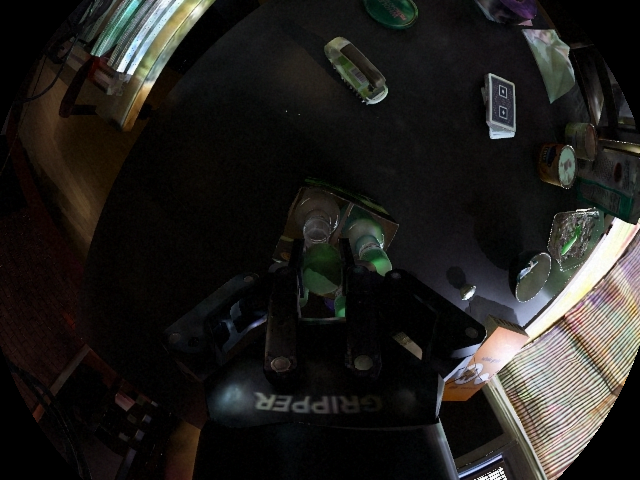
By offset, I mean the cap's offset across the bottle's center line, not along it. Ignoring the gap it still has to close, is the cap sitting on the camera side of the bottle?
No
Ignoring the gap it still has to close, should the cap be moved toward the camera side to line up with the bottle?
Yes
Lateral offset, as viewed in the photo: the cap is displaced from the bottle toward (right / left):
Right
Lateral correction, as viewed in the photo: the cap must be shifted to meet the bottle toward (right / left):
Left
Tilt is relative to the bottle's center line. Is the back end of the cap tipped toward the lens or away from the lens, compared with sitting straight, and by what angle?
Away from the lens, 4°
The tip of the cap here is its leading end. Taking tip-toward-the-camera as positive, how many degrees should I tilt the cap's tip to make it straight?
-4 degrees
